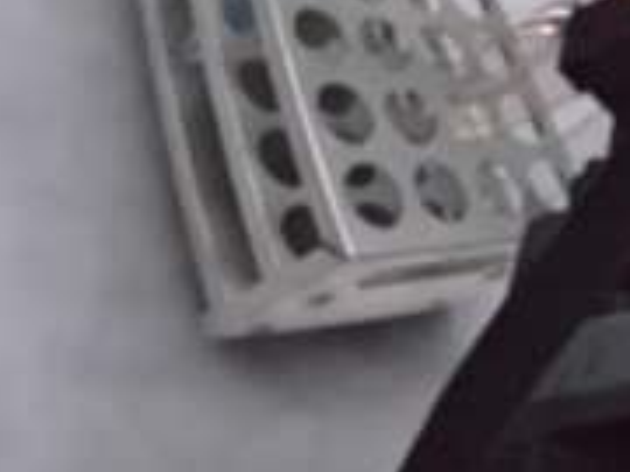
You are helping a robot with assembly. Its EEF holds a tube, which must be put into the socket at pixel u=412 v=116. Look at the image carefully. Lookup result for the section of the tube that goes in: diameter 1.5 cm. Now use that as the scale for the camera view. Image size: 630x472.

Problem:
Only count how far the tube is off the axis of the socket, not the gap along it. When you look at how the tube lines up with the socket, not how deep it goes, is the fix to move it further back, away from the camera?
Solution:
Yes

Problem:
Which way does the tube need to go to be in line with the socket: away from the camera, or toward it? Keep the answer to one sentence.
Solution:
It needs to go away from the camera.

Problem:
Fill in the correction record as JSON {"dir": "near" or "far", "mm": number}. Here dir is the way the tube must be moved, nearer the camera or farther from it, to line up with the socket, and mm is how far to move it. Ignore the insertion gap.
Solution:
{"dir": "far", "mm": 8.0}

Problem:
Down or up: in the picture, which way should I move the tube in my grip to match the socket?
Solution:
up

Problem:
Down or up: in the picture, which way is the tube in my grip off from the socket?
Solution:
down

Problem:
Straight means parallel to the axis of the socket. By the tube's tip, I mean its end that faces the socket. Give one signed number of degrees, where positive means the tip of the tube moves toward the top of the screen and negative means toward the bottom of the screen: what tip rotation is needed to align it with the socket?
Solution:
-7

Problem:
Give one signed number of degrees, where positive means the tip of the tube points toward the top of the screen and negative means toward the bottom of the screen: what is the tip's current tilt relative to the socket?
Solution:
7
